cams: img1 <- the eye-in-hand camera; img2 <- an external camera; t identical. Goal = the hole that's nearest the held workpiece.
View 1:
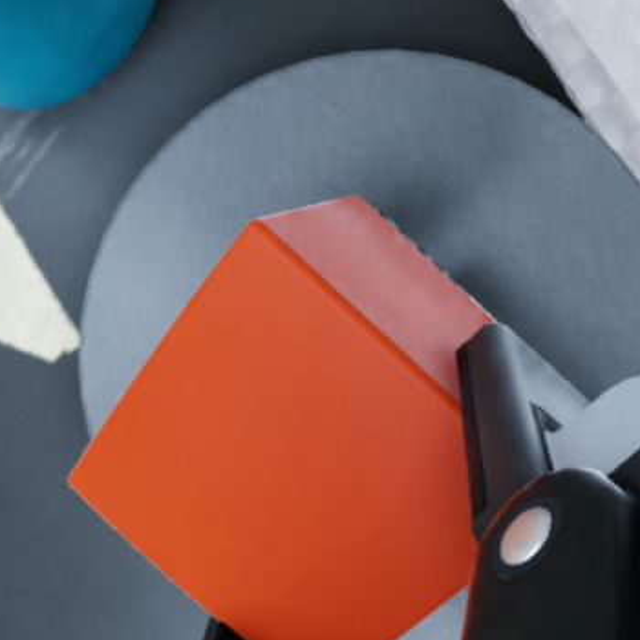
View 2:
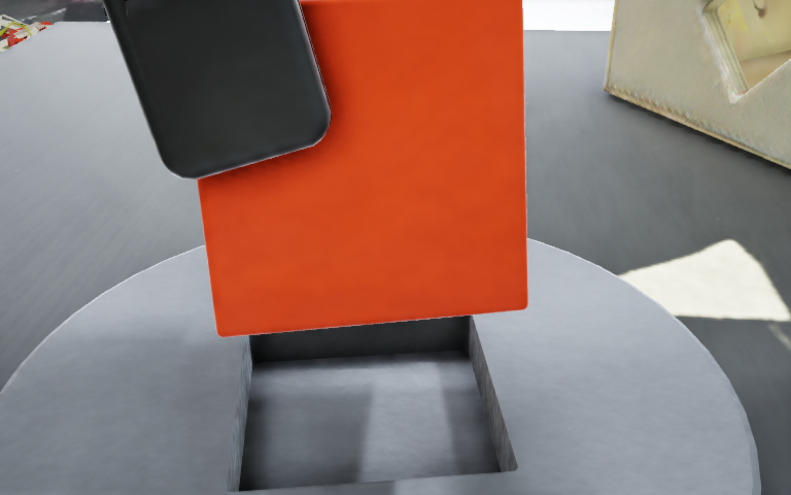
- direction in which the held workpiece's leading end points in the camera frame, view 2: [0.06, 0.96, 0.26]
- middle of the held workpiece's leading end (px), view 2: (366, 279)
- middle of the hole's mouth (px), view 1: (380, 368)
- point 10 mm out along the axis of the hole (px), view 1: (378, 373)
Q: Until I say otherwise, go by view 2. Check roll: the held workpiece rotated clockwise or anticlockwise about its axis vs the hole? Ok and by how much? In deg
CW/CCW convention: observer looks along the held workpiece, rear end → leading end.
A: anticlockwise, 1°
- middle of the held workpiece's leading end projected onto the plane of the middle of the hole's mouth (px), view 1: (377, 367)
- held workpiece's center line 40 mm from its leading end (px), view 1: (293, 483)
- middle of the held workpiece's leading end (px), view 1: (369, 378)
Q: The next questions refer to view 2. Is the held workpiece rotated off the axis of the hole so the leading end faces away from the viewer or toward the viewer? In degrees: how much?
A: toward, 15°
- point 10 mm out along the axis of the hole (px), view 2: (364, 340)
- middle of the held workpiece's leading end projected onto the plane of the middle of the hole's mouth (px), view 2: (369, 384)
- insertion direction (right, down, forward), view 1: [0.01, -0.10, 0.99]
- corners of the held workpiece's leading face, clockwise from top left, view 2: (245, 256), (471, 237), (530, 311), (216, 340)
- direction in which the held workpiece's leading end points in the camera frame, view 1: [0.17, -0.31, 0.94]
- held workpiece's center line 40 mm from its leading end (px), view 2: (347, 29)
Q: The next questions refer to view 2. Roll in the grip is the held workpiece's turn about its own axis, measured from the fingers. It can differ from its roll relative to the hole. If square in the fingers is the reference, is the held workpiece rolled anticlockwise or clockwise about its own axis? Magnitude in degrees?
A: anticlockwise, 1°
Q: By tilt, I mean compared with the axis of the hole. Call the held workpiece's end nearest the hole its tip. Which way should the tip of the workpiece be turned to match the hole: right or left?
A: Left
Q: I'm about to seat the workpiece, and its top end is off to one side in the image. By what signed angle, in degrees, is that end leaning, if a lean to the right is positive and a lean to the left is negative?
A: -2°
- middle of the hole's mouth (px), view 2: (365, 385)
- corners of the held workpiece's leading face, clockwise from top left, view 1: (356, 192), (556, 378), (382, 539), (203, 378)
